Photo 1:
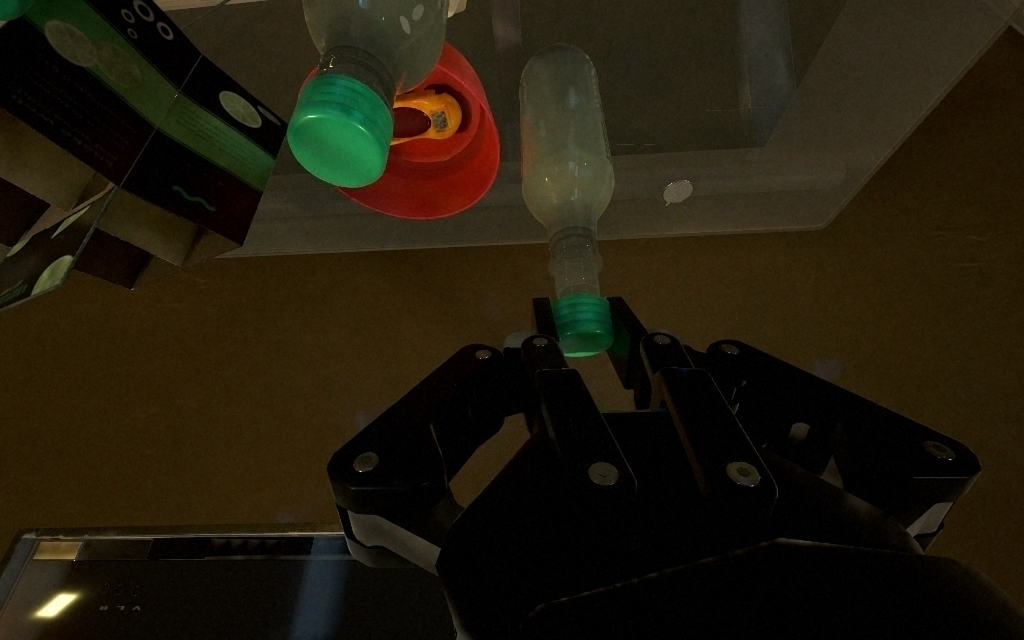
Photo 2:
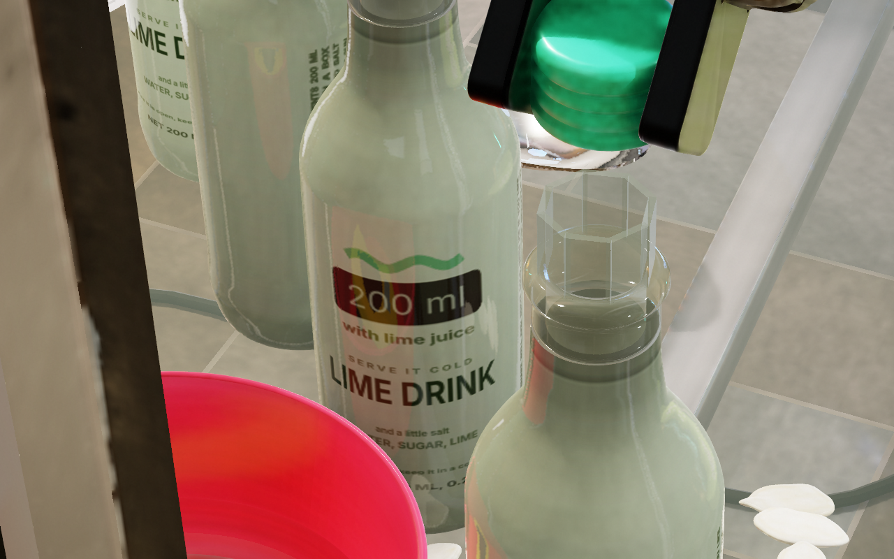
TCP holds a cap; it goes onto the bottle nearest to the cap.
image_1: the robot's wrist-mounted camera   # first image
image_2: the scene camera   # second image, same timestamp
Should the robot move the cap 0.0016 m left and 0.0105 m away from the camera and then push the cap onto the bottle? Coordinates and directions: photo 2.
No. That move goes the wrong way. Swing the cap's back end 2 degrees away from the camera, pivoting on its leading end. Shift the cap 0.0016 m left and 0.0105 m toward the camera. Then push it straight on.
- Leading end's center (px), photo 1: (577, 308)
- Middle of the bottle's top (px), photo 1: (578, 294)
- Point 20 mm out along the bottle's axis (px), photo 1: (582, 334)
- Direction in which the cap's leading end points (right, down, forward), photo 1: [-0.03, -0.89, 0.45]
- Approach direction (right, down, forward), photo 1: [-0.01, -0.88, 0.48]
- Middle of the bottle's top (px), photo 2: (596, 205)
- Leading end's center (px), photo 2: (607, 106)
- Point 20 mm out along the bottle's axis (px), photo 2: (597, 109)
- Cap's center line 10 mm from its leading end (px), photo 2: (608, 58)
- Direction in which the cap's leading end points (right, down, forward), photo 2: [0.02, 0.74, 0.67]
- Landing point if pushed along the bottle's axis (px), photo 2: (606, 167)
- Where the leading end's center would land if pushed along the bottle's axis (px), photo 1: (575, 281)
